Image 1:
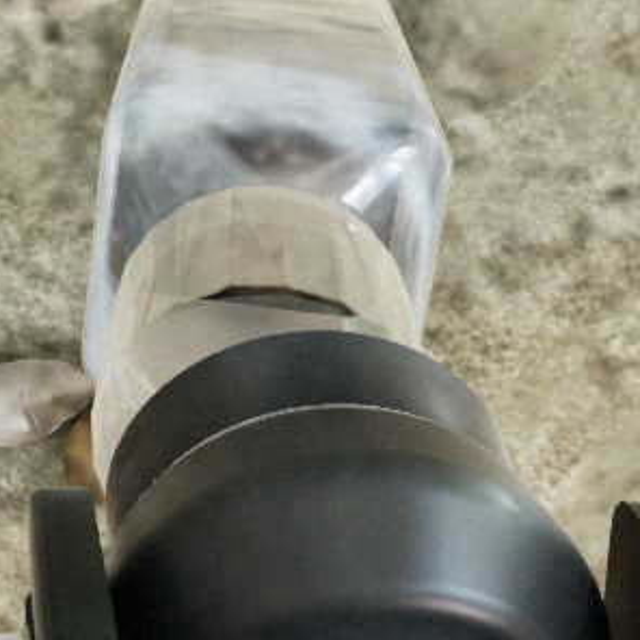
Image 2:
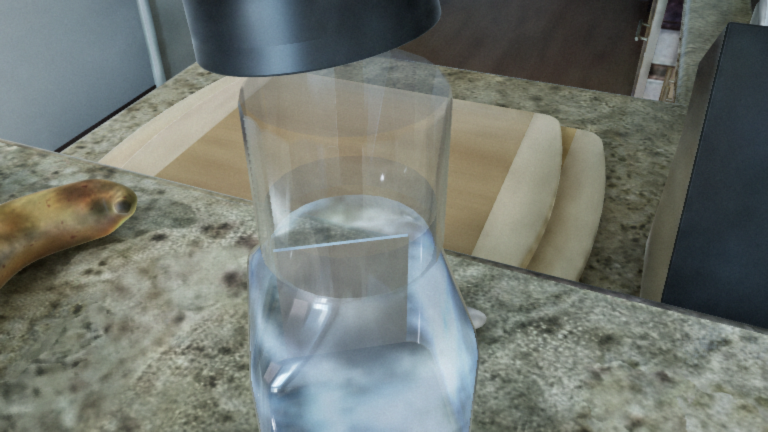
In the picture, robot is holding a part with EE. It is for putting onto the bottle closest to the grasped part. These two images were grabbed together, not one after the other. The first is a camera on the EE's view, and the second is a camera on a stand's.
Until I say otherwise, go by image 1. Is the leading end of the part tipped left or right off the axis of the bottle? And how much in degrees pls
Left, 7°
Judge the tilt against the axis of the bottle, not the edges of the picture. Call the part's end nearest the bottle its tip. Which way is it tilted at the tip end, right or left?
left
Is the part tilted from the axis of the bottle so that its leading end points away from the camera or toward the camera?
Toward
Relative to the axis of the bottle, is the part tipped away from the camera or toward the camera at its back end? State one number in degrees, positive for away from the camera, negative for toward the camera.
9
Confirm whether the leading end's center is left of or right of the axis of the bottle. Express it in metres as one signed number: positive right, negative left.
0.0049
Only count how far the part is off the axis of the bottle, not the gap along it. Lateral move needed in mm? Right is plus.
-4.9 mm
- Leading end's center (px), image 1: (304, 497)
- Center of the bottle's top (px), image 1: (261, 449)
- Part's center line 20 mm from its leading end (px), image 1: (332, 614)
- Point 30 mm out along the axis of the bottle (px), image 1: (264, 581)
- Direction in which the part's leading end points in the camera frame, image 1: [0.05, -0.46, 0.89]
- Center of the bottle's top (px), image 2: (345, 84)
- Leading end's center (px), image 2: (318, 32)
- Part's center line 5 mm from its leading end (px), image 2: (313, 6)
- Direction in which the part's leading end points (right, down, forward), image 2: [0.16, 0.84, 0.51]
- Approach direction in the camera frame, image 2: [0.00, 0.80, 0.60]
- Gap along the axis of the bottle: 0.0117 m
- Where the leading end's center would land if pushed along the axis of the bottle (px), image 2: (322, 87)
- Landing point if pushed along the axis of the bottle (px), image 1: (300, 451)
